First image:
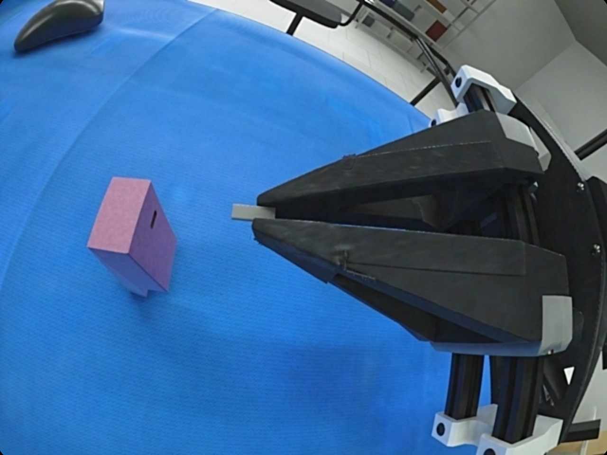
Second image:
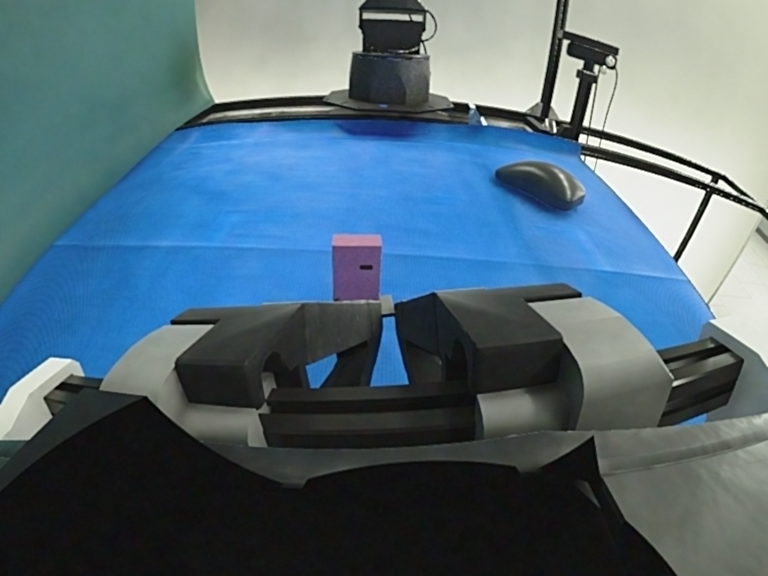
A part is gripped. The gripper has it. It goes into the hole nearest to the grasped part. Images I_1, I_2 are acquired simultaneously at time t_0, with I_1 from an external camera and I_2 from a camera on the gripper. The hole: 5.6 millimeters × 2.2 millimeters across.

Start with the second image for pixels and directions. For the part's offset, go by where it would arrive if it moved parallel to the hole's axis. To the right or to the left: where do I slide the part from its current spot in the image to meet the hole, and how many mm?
To the left, 6.0 mm

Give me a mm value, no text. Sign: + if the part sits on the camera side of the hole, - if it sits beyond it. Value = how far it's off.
-2.1

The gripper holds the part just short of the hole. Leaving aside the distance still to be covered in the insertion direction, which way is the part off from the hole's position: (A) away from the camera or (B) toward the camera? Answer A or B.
A

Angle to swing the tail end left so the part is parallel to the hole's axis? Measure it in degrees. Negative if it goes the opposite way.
1

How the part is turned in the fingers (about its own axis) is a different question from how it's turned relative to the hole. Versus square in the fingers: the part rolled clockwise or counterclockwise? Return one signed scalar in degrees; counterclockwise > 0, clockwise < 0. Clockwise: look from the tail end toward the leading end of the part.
0
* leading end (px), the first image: (232, 211)
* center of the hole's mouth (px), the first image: (153, 219)
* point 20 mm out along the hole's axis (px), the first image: (216, 226)
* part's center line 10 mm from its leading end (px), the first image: (264, 214)
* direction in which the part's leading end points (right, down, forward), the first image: [-0.98, -0.09, -0.18]
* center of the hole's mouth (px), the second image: (366, 267)
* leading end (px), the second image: (384, 297)
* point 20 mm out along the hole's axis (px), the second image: (368, 289)
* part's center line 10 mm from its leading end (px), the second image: (387, 310)
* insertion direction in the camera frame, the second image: [-0.09, -0.50, 0.86]
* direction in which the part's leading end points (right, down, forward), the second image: [-0.09, -0.47, 0.87]
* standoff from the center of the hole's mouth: 23.8 mm
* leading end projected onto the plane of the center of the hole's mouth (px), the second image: (380, 269)
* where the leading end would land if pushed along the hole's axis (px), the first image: (159, 203)
